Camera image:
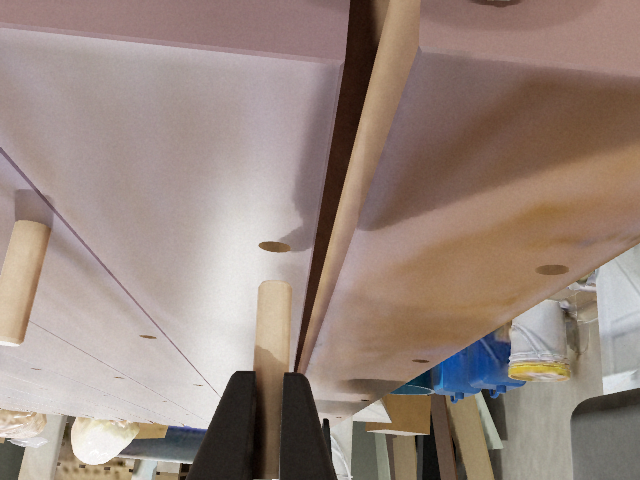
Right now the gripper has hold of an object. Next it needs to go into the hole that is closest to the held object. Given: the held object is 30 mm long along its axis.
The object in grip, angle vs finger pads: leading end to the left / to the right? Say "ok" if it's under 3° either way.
ok
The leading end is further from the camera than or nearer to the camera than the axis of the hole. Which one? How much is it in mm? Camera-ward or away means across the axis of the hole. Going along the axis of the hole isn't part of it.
3 mm further
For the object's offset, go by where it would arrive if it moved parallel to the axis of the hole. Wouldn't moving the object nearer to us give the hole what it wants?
Yes
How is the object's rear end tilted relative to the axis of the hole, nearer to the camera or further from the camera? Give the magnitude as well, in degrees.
1.1° nearer
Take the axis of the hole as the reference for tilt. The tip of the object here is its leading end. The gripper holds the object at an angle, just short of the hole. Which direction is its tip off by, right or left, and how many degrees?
Left, 3.6 degrees
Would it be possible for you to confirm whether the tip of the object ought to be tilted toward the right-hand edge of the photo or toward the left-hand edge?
It ought to be tilted toward the right-hand edge.
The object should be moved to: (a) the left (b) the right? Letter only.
a
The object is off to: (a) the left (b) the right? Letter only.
b
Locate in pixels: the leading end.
(275, 284)
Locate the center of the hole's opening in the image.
(274, 247)
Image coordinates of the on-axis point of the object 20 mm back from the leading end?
(269, 409)
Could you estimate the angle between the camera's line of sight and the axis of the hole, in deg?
71.0
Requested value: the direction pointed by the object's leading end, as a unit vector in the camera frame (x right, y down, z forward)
[0.02, -0.93, 0.36]
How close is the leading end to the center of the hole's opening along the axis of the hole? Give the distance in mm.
5 mm
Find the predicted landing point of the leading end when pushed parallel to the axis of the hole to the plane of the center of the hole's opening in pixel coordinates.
(279, 253)
